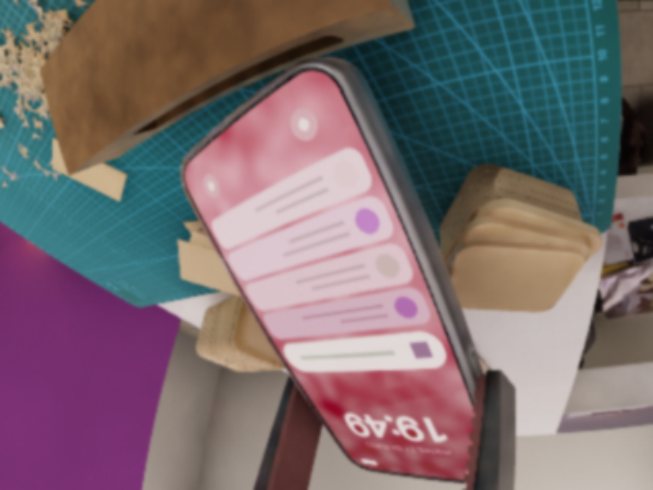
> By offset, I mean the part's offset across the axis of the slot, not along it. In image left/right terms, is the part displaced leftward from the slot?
No

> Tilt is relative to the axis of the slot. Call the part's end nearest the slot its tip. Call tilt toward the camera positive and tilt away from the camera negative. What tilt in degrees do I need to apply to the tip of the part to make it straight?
+7°

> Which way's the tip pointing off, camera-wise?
Away from the camera.

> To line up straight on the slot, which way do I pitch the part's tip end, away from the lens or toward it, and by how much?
Toward the lens, 7°

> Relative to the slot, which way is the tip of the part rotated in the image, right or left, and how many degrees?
Left, 8 degrees
